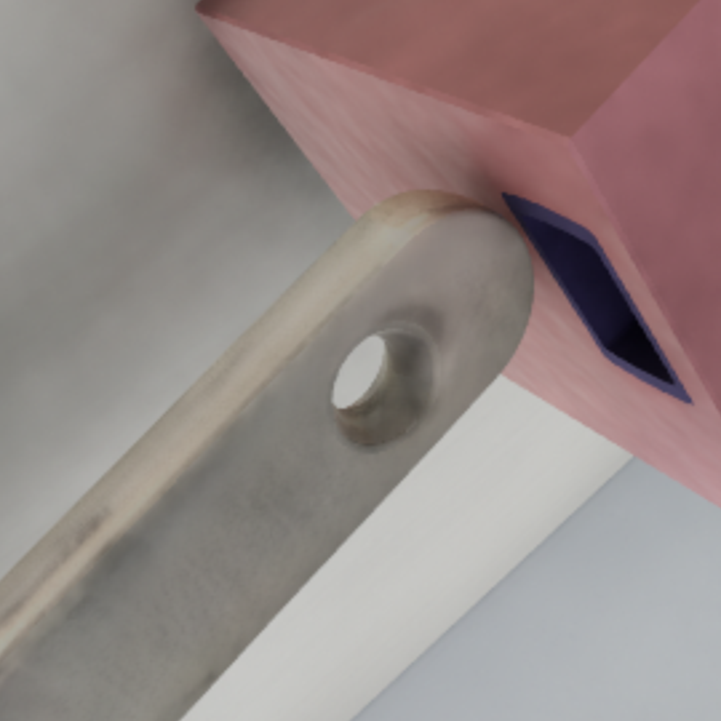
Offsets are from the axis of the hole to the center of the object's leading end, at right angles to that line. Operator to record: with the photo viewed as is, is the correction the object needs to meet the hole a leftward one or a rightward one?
Rightward
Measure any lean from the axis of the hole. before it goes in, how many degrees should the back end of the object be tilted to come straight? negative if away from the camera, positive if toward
-4°
